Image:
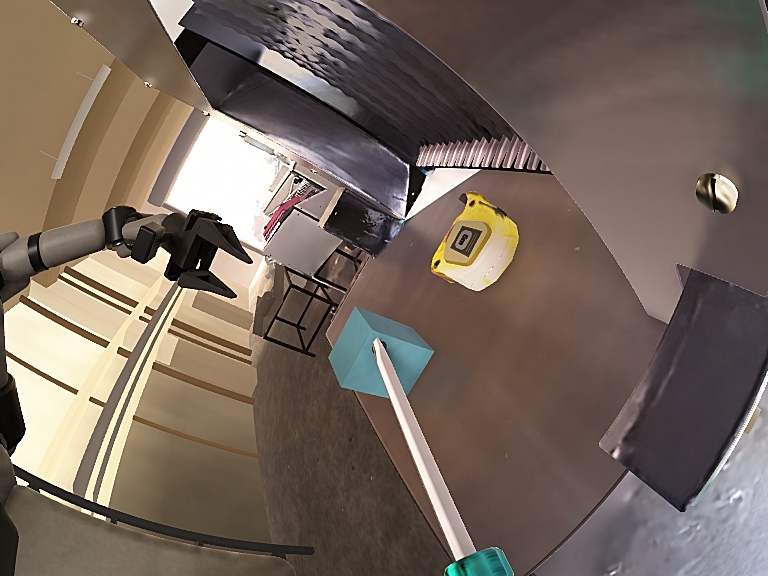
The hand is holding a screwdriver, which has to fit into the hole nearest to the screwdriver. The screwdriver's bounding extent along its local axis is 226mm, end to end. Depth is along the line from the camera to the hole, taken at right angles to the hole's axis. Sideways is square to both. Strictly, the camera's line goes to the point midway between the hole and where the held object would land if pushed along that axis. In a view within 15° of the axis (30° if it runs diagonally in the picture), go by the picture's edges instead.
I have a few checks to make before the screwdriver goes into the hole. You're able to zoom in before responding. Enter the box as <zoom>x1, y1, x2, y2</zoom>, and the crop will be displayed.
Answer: <zoom>310, 290, 410, 390</zoom>
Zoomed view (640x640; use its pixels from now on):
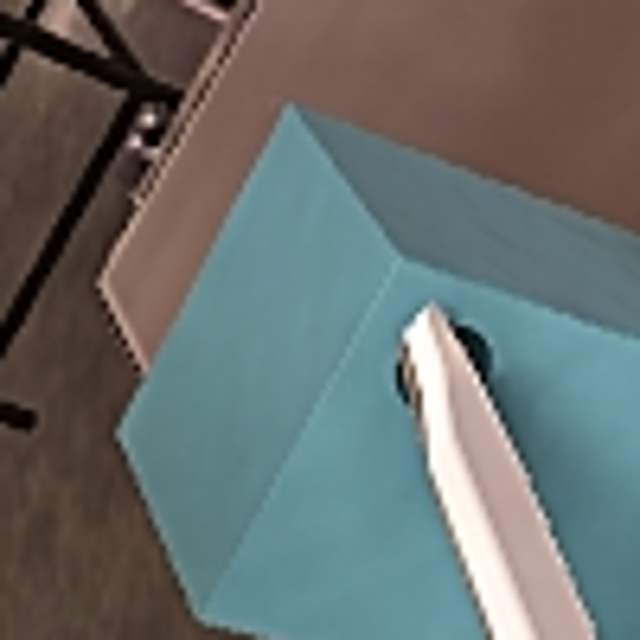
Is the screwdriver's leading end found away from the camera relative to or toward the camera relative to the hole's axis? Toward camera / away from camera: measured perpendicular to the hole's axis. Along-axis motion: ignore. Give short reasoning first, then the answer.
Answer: Leading end at (416, 325), hole at (442, 370)
Gap along the axis ≈ 4.8 mm
Pushed straight in, it lands at (399, 301)
Its miss has a component of 80.6 px toward the camera
Scale that way ≈ 8.45 px/mm
Offset = 80.6 / 8.45 = 9.5 mm
Answer: Toward
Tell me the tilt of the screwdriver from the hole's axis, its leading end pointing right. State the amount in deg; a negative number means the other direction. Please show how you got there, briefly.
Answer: Leading end at (416, 325)
30 mm back along its center line: (491, 529)
If it were straight, that would be at (539, 499)
The difference has a component of 56.7 px left
At about 12.27 px/mm, that's 56.7 / 12.27 = 4.6 mm
Its back end leans asin(4.6 / 30) = 9° that way, so its leading end points right
Answer: 9
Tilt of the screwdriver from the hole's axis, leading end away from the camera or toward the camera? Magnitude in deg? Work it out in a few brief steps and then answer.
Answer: If it were straight, the screwdriver would be seen about 36° from end-on
It's seen about 36° from end-on
Its back end leans 36 - 36 = 0°
Answer: 0°
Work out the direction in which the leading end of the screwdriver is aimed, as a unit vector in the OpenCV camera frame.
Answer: [-0.23, -0.43, 0.88]
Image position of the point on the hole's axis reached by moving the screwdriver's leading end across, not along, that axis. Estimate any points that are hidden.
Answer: (459, 394)
